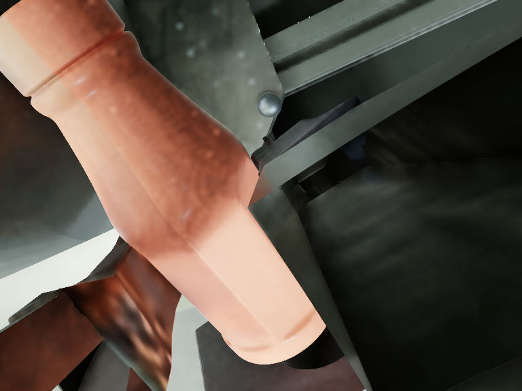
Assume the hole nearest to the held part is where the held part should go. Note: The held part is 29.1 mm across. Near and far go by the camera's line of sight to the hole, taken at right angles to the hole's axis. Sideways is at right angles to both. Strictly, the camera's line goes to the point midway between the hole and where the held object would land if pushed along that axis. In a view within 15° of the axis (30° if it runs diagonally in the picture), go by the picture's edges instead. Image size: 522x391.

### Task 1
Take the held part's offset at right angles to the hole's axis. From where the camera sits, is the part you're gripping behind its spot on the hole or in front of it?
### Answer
In front

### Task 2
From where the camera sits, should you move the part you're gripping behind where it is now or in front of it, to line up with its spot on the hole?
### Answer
Behind

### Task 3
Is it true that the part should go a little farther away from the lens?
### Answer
Yes

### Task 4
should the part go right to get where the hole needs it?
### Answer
yes

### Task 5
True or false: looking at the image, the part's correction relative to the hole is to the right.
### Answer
True
